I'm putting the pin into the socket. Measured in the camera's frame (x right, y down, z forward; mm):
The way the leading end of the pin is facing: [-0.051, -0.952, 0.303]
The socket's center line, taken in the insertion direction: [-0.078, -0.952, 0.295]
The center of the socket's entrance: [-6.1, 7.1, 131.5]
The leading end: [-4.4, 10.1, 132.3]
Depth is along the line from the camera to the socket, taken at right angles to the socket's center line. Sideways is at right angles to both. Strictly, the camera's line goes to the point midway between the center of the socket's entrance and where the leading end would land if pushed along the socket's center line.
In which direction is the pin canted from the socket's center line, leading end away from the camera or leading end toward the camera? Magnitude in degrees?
0 degrees
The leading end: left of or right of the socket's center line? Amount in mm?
Right, 1.5 mm
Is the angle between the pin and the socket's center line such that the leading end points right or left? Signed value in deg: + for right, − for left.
2
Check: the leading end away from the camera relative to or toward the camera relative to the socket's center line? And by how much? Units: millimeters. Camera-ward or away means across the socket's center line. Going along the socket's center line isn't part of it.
Away, 1.6 mm
